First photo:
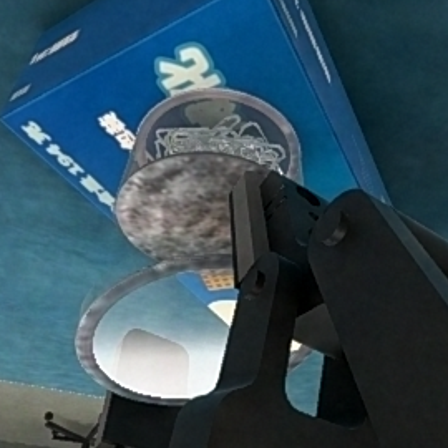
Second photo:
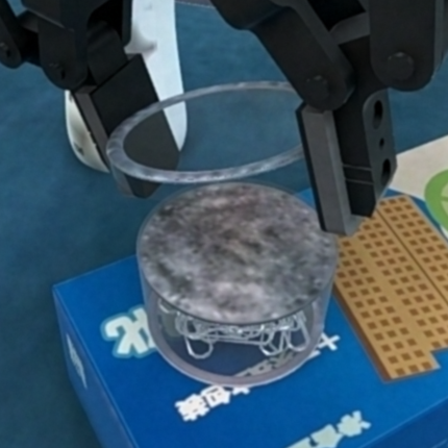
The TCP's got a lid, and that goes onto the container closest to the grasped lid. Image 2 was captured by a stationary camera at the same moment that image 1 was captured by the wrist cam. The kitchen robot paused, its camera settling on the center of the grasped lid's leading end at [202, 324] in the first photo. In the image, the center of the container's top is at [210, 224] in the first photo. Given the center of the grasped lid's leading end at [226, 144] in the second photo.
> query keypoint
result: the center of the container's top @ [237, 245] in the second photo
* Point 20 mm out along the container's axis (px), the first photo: [204, 280]
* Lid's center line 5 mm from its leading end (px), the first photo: [204, 340]
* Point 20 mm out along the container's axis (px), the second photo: [239, 192]
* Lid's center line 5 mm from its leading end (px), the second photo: [223, 127]
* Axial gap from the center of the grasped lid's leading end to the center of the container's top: 35.5 mm
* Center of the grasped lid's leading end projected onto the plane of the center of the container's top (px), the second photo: [224, 242]
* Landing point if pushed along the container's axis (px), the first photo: [213, 216]
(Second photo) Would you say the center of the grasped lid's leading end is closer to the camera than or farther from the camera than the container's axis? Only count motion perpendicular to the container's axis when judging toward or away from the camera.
Farther
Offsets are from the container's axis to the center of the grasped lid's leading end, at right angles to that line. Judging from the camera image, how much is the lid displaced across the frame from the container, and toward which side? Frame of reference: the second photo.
3.8 mm toward the left
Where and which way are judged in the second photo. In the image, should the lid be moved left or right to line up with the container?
Right
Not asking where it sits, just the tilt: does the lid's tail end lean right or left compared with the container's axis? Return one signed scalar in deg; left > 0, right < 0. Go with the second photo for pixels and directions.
10
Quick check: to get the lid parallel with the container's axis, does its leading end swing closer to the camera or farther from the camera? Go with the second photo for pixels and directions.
Farther
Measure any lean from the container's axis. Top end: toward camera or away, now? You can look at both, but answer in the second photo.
away
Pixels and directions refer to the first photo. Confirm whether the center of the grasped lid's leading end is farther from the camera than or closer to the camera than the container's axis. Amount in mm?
Closer, 3.9 mm
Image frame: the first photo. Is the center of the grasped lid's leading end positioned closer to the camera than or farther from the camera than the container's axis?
Closer
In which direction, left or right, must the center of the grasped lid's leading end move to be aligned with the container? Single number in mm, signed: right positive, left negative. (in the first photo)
-0.6
